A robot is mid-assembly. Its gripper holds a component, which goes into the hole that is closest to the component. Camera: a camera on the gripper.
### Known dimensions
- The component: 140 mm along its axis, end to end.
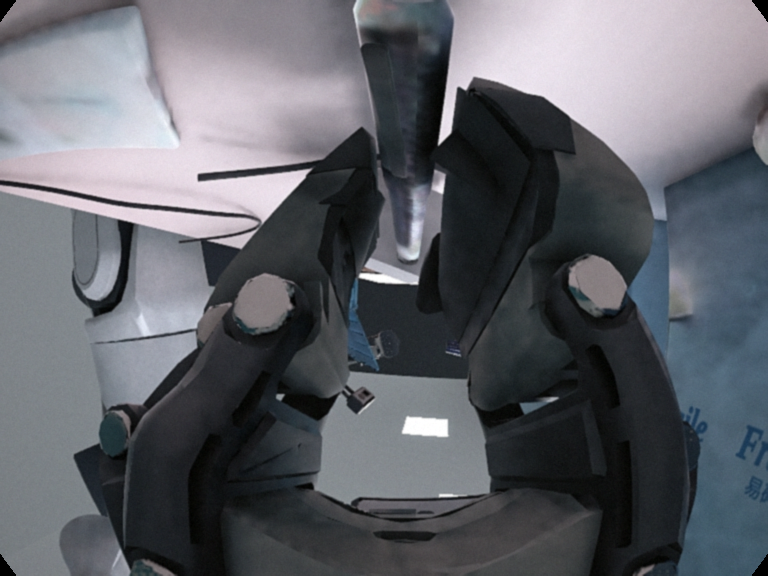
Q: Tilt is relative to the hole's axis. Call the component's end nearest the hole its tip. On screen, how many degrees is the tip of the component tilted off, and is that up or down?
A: 6°, down
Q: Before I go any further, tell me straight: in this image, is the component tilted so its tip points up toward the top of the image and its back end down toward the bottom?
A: No
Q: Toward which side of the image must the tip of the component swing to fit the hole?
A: Left
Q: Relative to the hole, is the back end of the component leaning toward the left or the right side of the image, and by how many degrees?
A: Toward the left side, 12 degrees
